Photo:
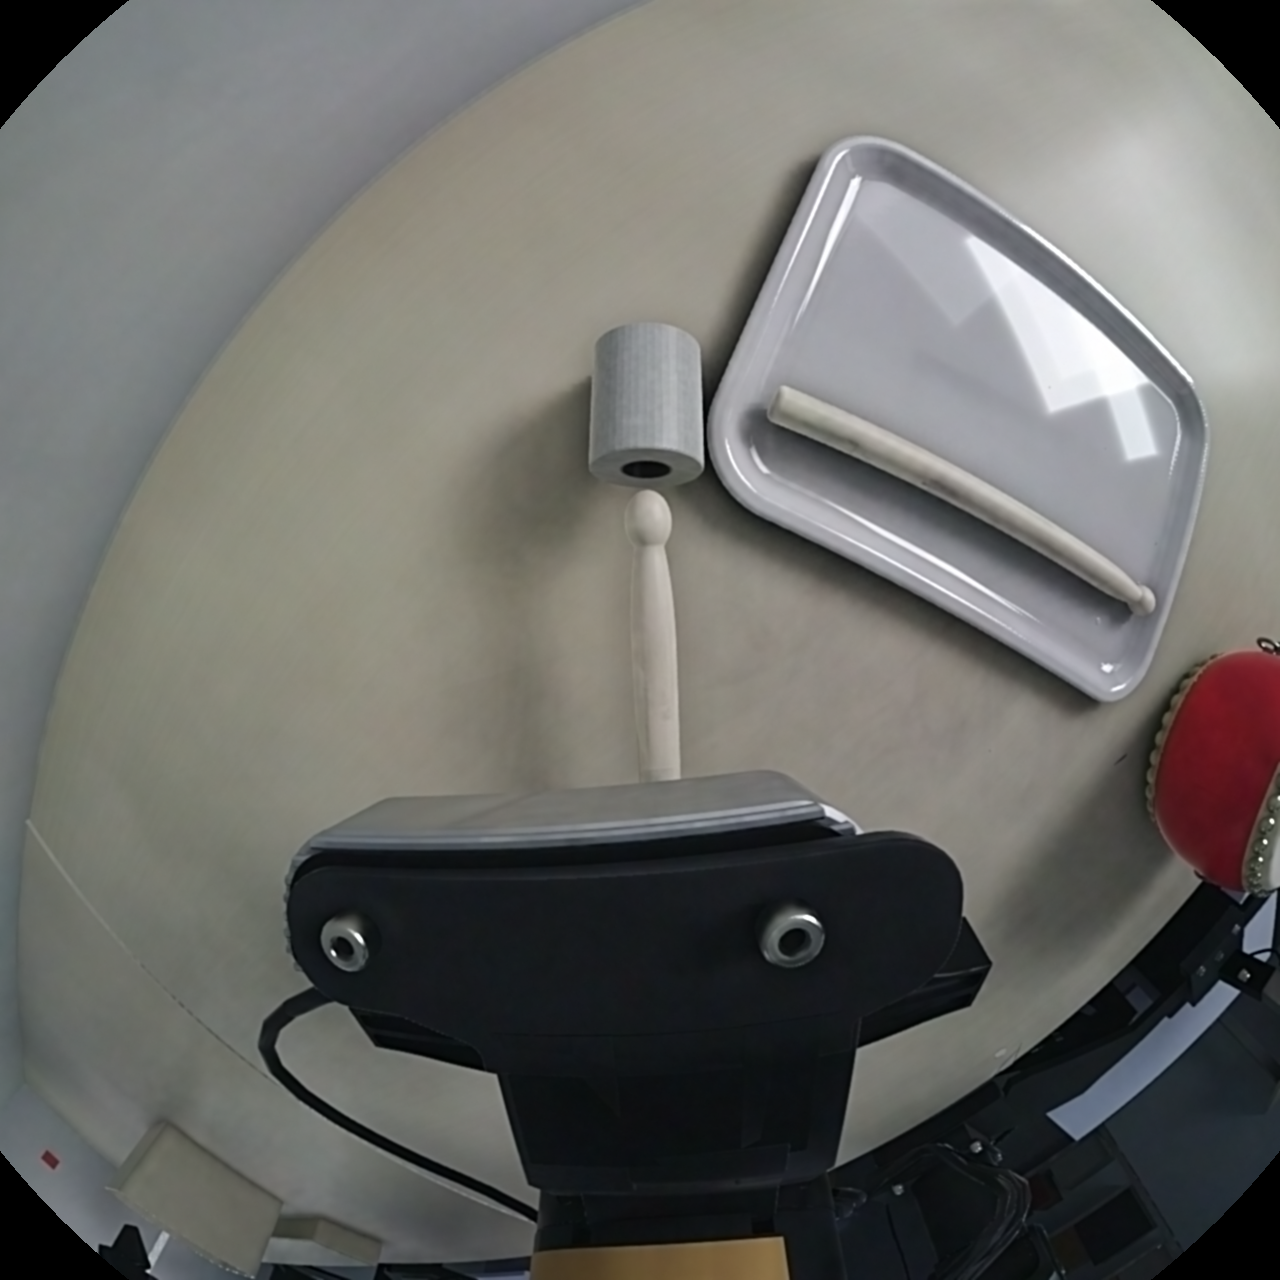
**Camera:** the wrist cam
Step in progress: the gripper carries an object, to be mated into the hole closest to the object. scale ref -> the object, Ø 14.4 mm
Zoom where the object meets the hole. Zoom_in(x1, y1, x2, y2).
zoom_in(500, 400, 760, 660)
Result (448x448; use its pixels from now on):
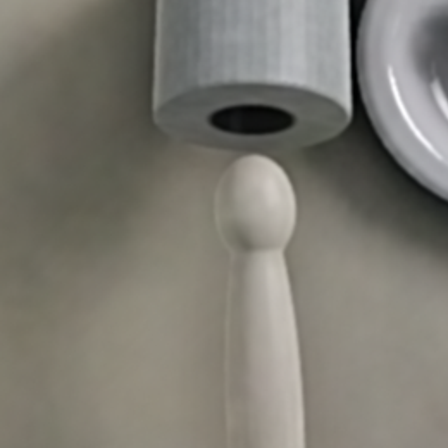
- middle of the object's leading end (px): (252, 155)
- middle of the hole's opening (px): (252, 120)
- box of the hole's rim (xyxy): [210, 105, 293, 134]
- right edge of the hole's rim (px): (293, 120)
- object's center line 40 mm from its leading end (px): (263, 375)
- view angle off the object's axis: 87°
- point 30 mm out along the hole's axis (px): (251, 279)
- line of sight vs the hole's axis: 69°
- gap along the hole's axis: 7.8 mm
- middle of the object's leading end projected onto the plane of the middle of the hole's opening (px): (252, 115)
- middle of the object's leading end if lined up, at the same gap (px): (251, 160)
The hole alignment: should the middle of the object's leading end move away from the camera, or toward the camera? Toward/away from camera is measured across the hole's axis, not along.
away
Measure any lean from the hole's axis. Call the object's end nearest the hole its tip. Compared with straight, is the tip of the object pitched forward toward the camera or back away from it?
The tip is pitched forward toward the camera.
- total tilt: 17°
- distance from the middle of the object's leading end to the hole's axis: 2.8 mm
